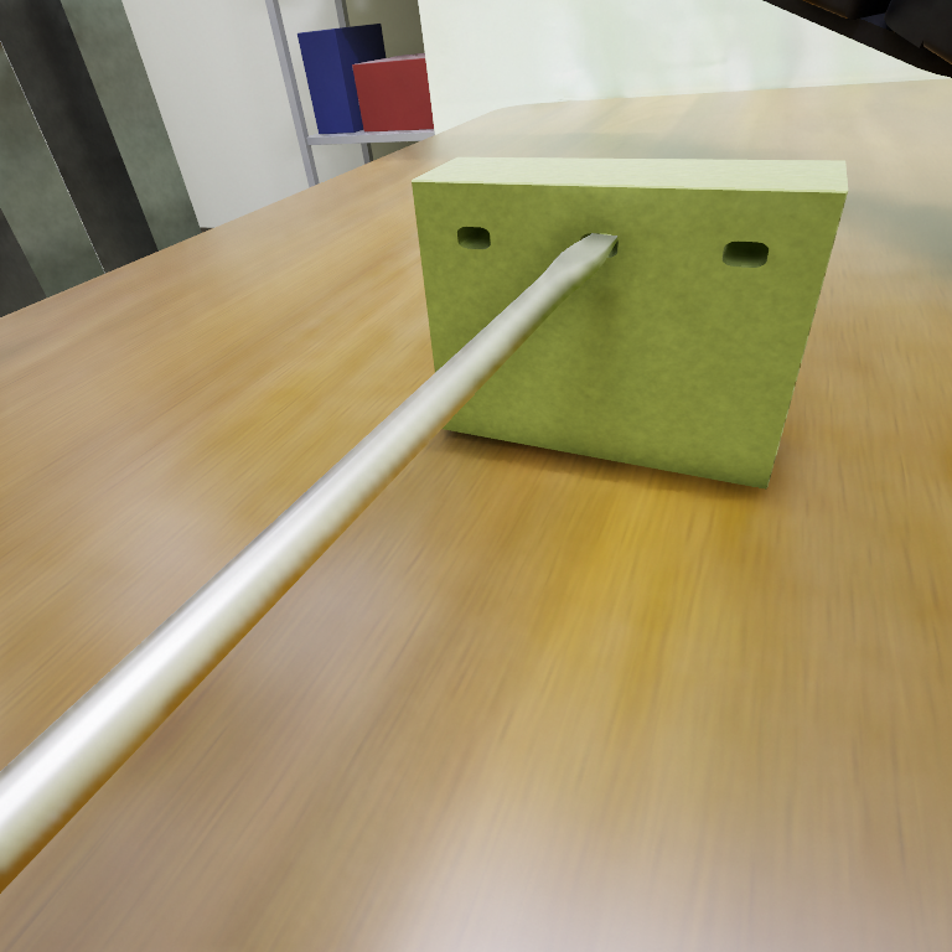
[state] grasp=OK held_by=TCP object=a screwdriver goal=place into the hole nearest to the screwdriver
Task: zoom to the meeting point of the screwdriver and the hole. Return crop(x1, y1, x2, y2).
crop(530, 160, 660, 290)
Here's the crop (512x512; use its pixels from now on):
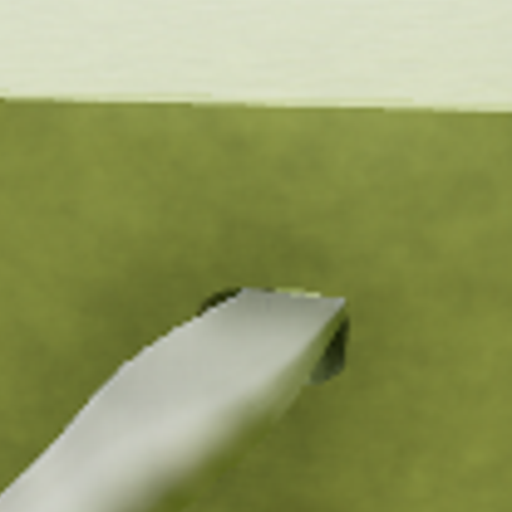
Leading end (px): (296, 302)
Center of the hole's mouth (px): (270, 337)
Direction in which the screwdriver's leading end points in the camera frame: [0.46, -0.57, 0.68]
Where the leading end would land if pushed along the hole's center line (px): (322, 271)
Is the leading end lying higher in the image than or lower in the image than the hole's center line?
Higher
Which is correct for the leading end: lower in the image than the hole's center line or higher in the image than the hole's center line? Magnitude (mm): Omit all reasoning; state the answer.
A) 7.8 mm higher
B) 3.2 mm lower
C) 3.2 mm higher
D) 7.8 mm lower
C
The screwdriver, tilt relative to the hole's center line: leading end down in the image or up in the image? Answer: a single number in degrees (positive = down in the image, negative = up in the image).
-1
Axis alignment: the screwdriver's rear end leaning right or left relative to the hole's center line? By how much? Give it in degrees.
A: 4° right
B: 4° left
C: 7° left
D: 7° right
B
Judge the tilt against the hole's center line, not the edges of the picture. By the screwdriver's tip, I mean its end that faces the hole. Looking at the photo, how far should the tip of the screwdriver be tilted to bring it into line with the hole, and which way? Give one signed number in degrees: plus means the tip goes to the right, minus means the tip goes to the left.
-4°
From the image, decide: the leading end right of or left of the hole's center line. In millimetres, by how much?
Right, 2.0 mm
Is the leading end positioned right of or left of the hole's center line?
Right
